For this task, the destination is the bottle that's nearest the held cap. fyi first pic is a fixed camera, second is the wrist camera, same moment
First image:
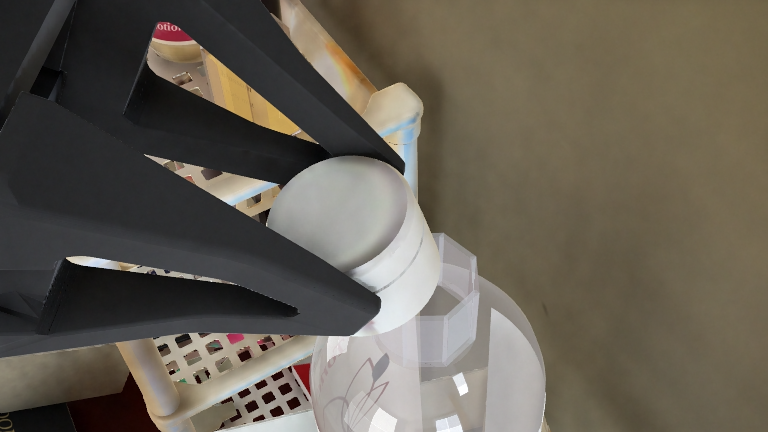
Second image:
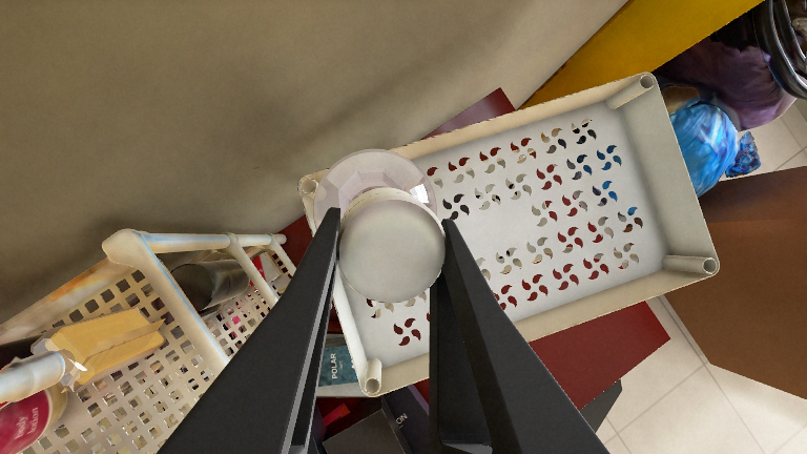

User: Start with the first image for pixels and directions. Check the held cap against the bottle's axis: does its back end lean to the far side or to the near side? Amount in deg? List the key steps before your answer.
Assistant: Lower end at [369, 272]
20 mm back along its center line: [344, 221]
If it were straight, that would be at [366, 215]
The difference has a component of 3.4 px to the near side
At about 3.77 px/mm, that's 3.4 / 3.77 = 0.9 mm
Its back end leans asin(0.9 / 20) = 3° that way, so its lower end points to the far side
Answer: 3° to the near side

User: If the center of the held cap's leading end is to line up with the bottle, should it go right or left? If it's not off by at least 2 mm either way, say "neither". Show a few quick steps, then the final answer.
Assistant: Lower end at [369, 272], bottle at [423, 275]
Gap along the axis ≈ 6.7 mm
Pushed straight on, it lands at [370, 289]
Its miss has a component of 52.9 px left
Scale that way ≈ 4.35 px/mm
Offset = 52.9 / 4.35 = 12.2 mm
Answer: Right

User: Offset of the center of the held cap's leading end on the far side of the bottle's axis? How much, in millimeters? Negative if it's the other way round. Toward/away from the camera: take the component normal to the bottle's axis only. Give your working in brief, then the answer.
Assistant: Lower end at [369, 272], bottle at [423, 275]
Gap along the axis ≈ 6.7 mm
Pushed straight on, it lands at [370, 289]
Its miss has a component of 13.9 px to the near side
Scale that way ≈ 3.57 px/mm
Offset = 13.9 / 3.57 = 3.9 mm
Answer: -3.9

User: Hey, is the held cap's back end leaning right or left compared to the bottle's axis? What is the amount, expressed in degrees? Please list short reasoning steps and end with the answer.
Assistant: Lower end at [369, 272]
20 mm back along its center line: [344, 221]
If it were straight, that would be at [366, 215]
The difference has a component of 21.9 px left
At about 4.86 px/mm, that's 21.9 / 4.86 = 4.5 mm
Its back end leans asin(4.5 / 20) = 13° that way, so its lower end points right
Answer: 13° left
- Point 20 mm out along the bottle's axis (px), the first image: [424, 220]
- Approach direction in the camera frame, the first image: [0.02, 0.63, 0.77]
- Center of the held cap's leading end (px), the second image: [386, 233]
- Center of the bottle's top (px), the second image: [373, 202]
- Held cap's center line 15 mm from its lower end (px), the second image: [389, 242]
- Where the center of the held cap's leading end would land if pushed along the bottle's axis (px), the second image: [385, 233]

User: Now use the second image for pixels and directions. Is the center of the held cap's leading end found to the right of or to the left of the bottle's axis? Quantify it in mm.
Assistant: 4.8 mm right

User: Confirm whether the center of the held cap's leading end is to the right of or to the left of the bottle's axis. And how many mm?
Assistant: 4.8 mm right
